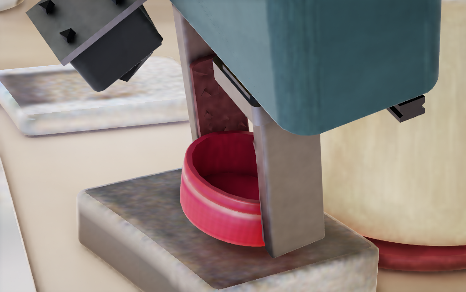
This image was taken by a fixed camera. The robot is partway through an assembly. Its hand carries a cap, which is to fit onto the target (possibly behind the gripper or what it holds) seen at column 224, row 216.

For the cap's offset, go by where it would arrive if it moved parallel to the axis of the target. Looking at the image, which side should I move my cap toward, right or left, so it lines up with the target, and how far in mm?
Left, 5.1 mm
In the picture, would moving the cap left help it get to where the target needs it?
Yes
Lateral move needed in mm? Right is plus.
-5.1 mm
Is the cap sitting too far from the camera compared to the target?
No
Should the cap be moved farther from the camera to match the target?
Yes
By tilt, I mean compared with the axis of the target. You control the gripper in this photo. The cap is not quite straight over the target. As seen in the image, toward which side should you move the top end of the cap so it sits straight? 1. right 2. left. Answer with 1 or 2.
2
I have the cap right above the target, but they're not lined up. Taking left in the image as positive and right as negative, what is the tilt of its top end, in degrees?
-9°
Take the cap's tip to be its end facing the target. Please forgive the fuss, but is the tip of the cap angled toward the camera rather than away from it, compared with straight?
No
